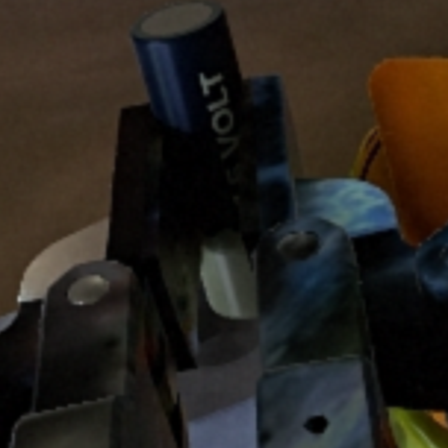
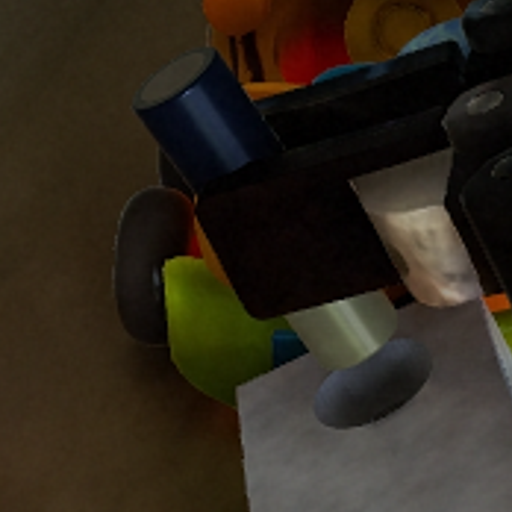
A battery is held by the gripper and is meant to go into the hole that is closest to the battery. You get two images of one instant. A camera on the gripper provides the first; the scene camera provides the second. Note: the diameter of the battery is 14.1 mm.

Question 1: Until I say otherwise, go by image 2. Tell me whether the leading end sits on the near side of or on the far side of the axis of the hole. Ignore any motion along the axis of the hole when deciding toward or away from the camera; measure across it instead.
far side

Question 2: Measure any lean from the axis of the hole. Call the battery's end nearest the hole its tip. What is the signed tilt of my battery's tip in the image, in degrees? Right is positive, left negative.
5°
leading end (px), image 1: (253, 298)
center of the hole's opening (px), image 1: (215, 323)
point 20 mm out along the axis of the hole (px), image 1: (186, 228)
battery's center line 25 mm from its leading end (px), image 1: (217, 168)
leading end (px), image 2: (363, 344)
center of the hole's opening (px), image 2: (373, 383)
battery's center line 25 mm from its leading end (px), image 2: (273, 218)
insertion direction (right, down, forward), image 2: [0.43, 0.72, 0.55]
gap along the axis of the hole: 2.5 mm
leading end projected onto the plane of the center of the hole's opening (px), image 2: (370, 357)
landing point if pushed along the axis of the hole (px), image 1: (256, 310)
